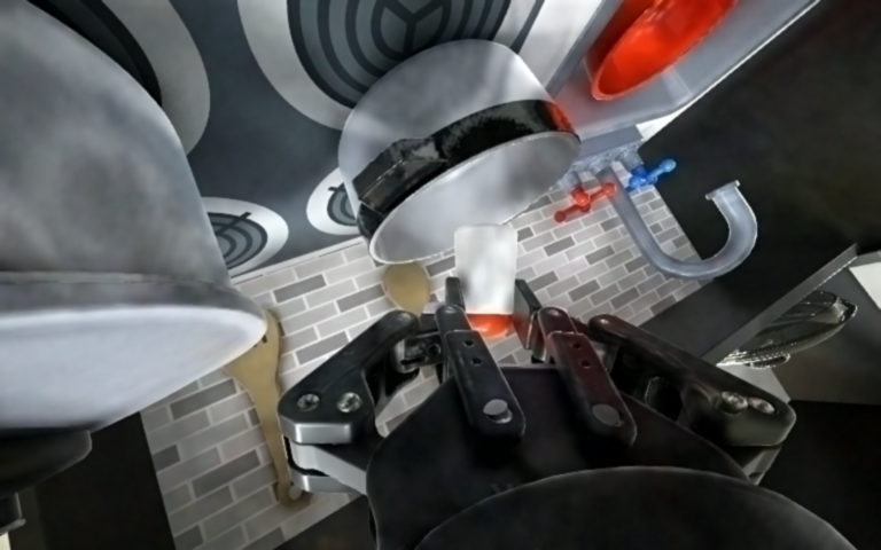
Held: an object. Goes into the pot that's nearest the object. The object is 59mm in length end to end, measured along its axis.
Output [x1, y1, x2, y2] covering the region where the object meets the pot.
[370, 100, 720, 450]
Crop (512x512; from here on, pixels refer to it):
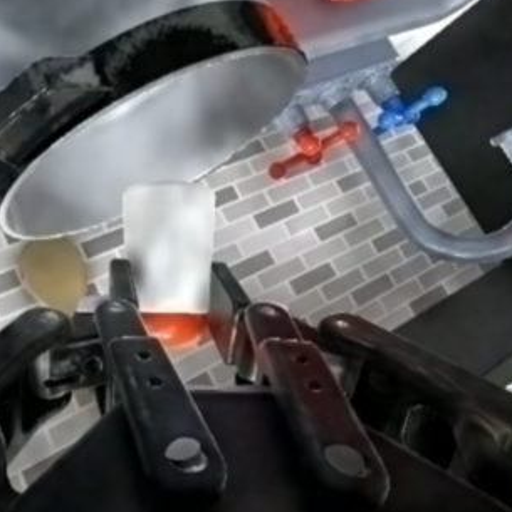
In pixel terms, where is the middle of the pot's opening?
(151, 165)
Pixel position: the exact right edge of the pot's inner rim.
(297, 86)
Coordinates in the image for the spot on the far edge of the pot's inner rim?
(167, 195)
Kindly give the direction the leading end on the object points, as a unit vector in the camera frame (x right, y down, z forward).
[0.03, -0.99, 0.11]
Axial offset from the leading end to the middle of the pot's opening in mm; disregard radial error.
12.6 mm
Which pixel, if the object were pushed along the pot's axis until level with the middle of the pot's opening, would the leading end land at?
(153, 163)
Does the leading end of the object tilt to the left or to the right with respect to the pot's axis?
Right
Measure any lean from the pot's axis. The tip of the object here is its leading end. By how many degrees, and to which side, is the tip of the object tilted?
27° to the right
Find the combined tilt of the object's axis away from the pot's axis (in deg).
27°
